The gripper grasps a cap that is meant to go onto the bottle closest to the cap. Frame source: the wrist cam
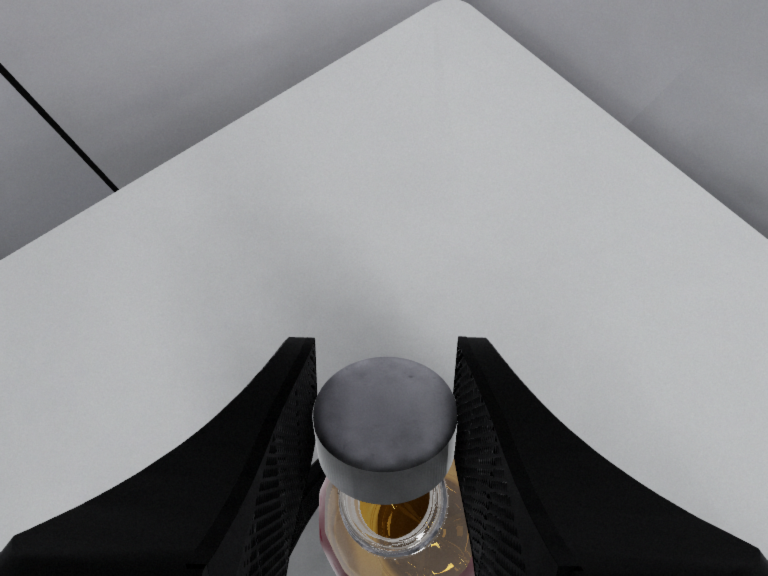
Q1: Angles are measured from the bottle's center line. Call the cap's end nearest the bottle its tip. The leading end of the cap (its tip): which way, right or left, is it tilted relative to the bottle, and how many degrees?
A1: Left, 5°

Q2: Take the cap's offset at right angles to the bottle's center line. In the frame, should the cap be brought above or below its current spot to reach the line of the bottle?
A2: Below

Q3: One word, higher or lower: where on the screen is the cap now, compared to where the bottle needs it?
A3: higher

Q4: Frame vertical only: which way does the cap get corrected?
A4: Toward the bottom

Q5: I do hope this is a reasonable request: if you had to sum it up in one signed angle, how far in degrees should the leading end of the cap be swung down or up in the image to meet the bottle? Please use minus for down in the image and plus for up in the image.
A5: +27°

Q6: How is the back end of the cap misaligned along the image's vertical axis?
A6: Tilted up

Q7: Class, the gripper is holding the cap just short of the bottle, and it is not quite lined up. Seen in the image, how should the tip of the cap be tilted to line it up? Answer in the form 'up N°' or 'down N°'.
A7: up 27°

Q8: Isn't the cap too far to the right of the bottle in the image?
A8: Yes

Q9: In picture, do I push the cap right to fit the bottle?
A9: No
